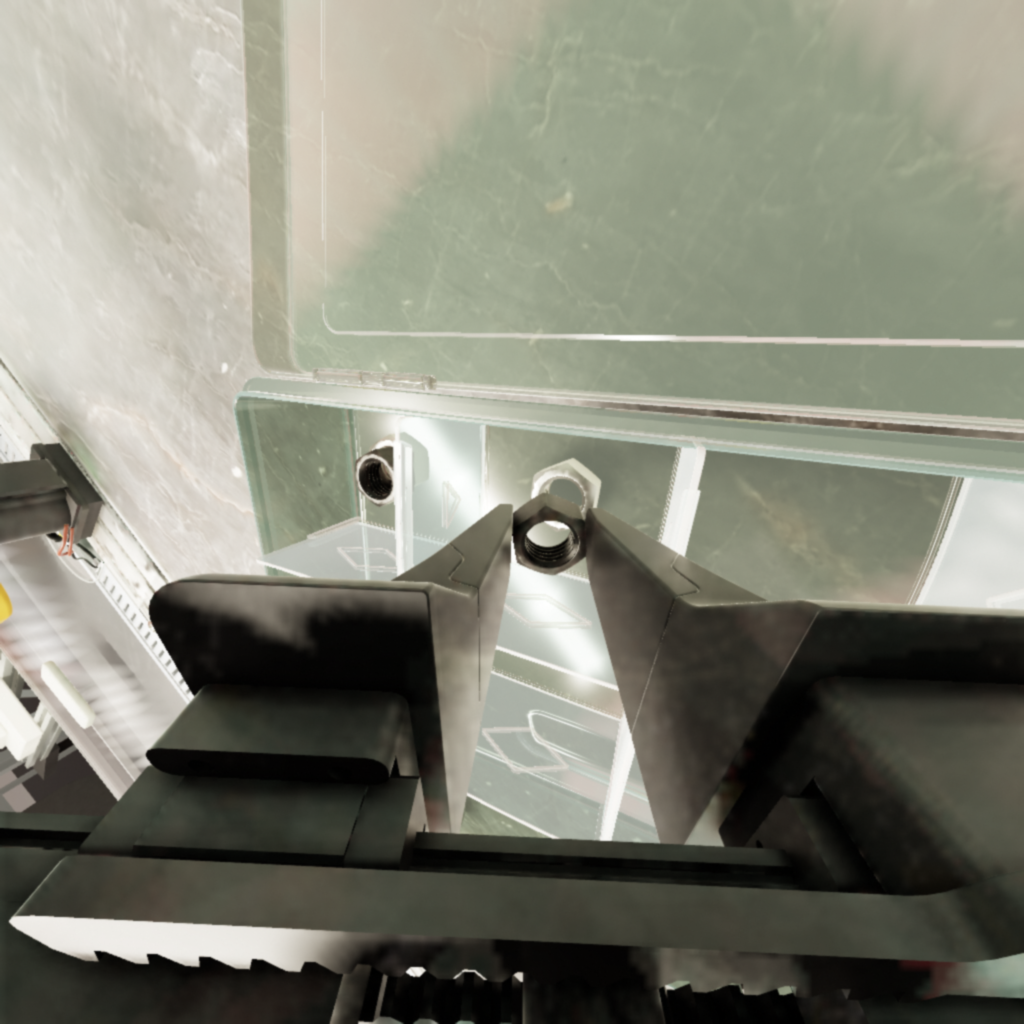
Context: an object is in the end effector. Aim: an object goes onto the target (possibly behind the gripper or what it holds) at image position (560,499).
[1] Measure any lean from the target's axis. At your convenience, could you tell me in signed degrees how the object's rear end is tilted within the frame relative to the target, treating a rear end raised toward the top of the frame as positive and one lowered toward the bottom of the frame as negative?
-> -9°
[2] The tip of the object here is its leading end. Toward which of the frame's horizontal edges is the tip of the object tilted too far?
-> Toward the top edge
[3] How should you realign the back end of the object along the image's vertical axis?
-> Tilt it up
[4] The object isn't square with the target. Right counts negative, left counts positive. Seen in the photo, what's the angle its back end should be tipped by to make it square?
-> 20°
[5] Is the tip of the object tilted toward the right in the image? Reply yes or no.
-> no
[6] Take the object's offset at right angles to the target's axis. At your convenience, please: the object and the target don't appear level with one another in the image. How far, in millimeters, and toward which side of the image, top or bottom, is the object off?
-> Toward the bottom, 3.5 mm
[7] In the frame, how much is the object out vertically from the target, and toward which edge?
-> 3.5 mm, toward the bottom edge
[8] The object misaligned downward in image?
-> Yes
